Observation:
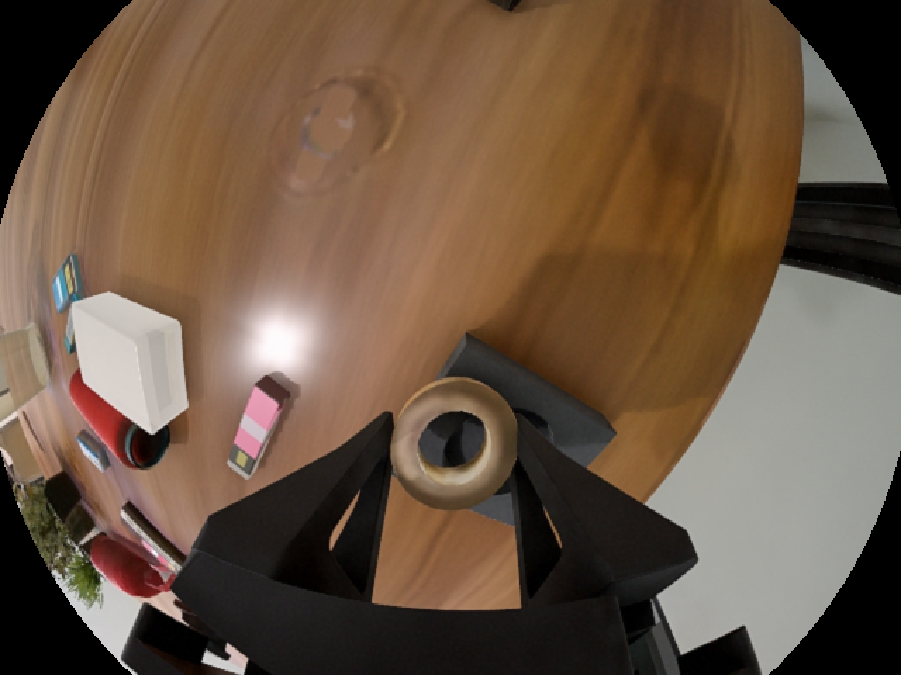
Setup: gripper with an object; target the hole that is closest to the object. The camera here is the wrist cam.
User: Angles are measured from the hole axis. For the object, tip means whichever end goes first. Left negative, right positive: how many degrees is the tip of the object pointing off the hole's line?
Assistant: -2°
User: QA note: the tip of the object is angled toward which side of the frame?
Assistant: Left
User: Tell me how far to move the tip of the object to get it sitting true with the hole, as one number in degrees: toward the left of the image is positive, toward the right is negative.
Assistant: -2°
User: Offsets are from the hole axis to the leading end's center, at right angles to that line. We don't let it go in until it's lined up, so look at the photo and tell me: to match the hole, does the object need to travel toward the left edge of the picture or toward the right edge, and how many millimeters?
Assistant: Toward the right edge, 19 mm
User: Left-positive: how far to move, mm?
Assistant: -19 mm
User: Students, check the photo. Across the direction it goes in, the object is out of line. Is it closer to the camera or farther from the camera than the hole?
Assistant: Closer
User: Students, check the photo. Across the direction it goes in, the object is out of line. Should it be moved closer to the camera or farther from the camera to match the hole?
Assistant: Farther
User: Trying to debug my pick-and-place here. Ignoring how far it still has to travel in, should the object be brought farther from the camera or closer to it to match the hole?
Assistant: Farther
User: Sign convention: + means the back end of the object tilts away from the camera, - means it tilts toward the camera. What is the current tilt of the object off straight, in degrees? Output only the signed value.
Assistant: -21
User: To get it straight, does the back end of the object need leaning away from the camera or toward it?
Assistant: Away from the camera
